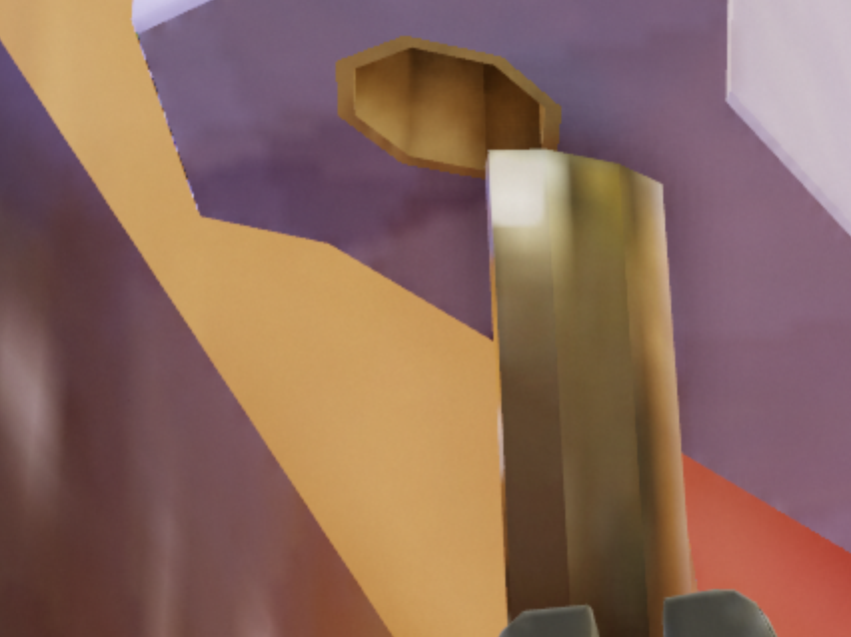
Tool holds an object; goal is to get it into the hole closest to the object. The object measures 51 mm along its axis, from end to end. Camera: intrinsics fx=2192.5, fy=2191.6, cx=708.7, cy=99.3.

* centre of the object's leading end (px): (573, 161)
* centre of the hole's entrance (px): (450, 111)
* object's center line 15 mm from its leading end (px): (594, 514)
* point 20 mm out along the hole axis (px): (460, 539)
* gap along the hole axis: 2.9 mm
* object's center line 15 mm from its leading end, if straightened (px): (592, 481)
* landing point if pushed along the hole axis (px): (569, 105)
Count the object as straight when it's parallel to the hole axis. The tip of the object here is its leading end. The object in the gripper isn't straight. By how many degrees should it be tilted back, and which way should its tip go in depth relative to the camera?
18°, tip away from the camera
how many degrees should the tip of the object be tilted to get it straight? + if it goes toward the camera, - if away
-18°
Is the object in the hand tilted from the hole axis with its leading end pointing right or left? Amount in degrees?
left, 1°
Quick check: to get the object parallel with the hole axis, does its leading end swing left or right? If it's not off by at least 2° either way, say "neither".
neither
